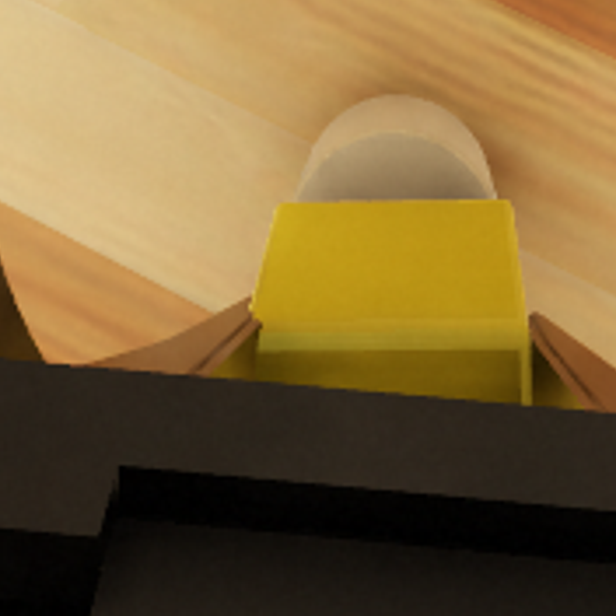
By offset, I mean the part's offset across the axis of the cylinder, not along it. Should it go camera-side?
Yes.
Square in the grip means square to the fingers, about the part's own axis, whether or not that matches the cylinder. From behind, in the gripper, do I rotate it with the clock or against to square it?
with
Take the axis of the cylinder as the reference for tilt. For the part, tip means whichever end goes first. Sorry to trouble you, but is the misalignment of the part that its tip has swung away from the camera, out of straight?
No
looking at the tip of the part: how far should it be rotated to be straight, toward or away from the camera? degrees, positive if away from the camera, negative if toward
+12.5°
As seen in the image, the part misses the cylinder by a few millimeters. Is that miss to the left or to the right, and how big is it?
To the right, 0.9 mm
